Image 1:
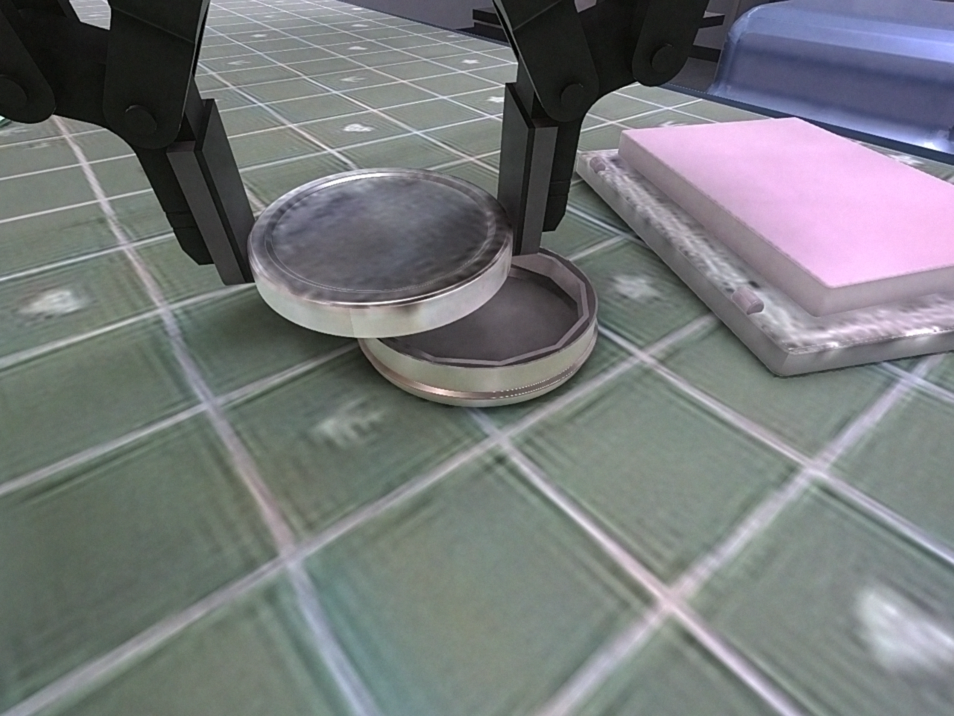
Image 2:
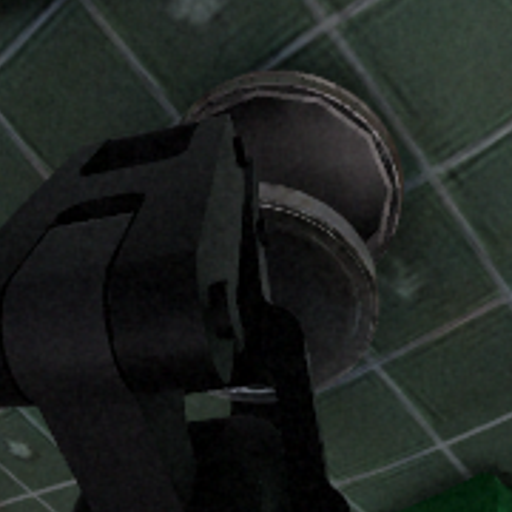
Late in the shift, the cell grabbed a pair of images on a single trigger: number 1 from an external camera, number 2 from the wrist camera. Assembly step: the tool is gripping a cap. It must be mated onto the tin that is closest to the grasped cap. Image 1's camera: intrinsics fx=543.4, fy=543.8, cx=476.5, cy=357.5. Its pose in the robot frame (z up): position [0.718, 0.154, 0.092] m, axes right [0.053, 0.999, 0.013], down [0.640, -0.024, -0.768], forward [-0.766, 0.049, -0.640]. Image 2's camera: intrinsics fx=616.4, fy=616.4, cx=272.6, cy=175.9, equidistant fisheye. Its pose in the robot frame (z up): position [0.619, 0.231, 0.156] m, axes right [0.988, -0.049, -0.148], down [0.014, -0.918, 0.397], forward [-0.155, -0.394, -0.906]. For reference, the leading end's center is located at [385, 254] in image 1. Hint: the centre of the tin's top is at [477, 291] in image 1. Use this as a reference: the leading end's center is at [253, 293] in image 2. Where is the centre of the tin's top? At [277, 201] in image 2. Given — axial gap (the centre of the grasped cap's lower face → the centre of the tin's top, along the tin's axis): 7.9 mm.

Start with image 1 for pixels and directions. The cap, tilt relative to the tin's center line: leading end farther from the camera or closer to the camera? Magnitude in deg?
4 deg farther
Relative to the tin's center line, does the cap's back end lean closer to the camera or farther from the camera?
closer
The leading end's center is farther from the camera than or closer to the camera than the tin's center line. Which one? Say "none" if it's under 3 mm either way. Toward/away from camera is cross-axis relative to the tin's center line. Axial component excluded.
farther
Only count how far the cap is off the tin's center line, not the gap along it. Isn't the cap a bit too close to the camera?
No
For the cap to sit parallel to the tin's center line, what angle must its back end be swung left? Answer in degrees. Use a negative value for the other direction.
-1
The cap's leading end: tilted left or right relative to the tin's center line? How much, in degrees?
1 deg right
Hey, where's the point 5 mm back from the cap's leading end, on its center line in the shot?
[383, 237]
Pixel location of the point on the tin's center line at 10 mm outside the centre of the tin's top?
[477, 258]
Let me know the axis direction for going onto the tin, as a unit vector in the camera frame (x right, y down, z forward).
[-0.01, 0.77, 0.64]
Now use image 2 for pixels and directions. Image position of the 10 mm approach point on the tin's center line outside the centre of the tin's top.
[271, 218]
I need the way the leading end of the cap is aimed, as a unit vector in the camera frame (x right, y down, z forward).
[0.07, -0.40, 0.91]
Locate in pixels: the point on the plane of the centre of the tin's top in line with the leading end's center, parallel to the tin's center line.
[257, 278]
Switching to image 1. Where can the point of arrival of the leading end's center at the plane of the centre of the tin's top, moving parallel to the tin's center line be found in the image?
[388, 279]
